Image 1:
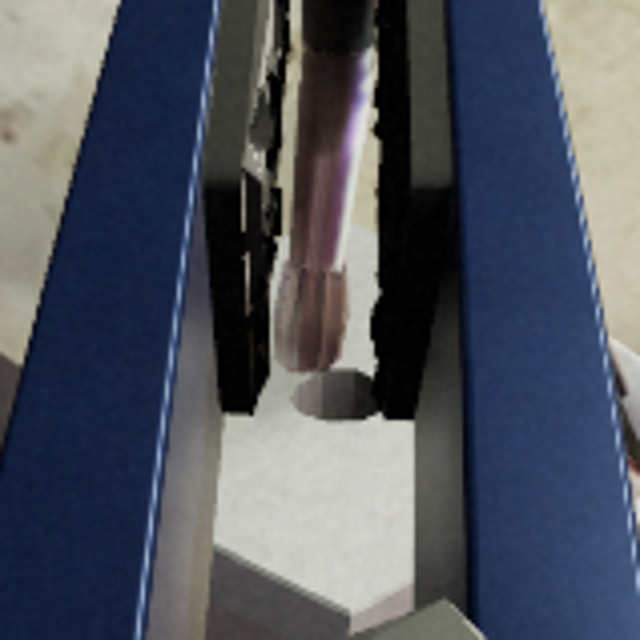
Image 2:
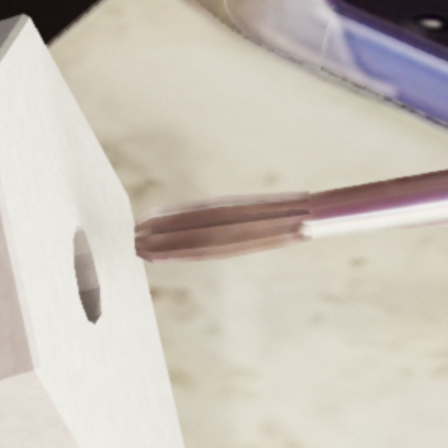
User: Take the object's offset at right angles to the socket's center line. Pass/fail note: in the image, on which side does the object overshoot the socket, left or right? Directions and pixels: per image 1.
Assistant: Left
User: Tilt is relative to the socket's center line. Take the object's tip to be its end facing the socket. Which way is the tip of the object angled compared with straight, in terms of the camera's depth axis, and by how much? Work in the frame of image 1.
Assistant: Toward the camera, 10.3°
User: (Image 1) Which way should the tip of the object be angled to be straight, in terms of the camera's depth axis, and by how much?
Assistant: Away from the camera, 10.3°
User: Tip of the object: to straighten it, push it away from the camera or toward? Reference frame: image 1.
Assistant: Away
